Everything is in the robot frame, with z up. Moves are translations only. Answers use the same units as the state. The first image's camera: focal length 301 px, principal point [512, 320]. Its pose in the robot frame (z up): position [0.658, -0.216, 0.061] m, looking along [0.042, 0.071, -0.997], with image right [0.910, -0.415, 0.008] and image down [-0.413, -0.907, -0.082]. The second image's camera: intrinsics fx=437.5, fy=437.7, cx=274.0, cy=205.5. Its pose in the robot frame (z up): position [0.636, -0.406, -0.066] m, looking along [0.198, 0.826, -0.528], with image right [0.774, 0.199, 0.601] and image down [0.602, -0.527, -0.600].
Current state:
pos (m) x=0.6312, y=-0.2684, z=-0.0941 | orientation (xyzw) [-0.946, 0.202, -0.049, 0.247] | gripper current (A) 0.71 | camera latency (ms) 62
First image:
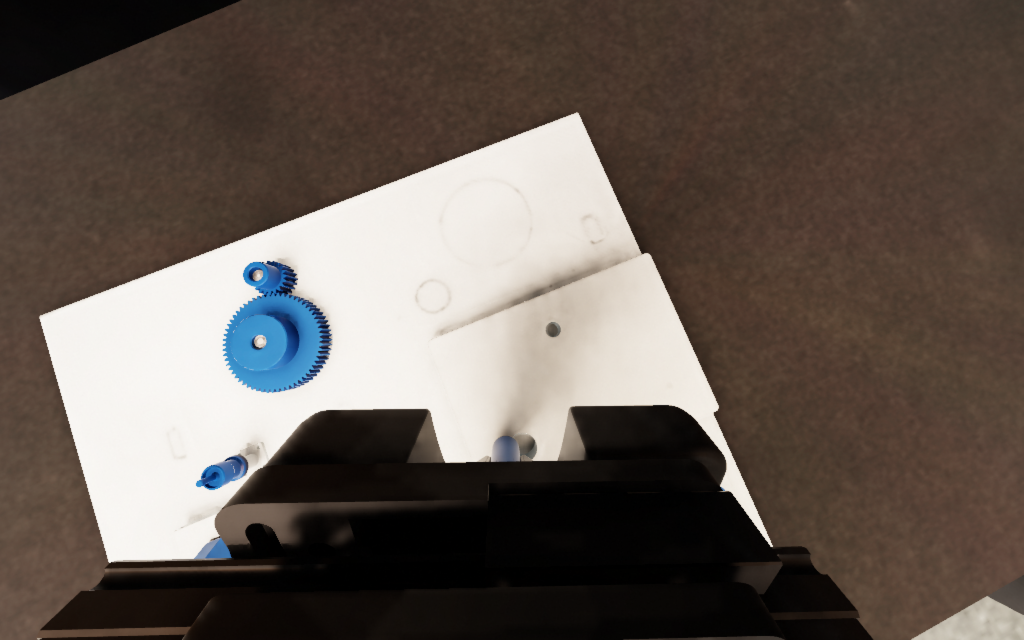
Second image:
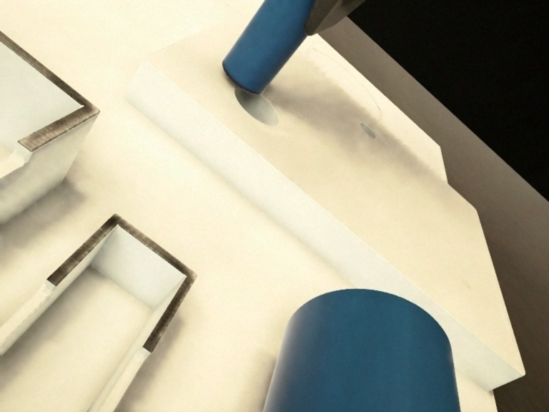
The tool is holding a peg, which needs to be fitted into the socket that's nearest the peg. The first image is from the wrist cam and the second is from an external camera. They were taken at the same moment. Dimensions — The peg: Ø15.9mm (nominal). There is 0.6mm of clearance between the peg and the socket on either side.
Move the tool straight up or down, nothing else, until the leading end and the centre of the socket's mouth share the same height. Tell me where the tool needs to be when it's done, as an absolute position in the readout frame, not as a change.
x=0.6312, y=-0.2684, z=-0.0963
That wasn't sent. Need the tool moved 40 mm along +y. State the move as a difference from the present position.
x=0.0000, y=0.0400, z=0.0000
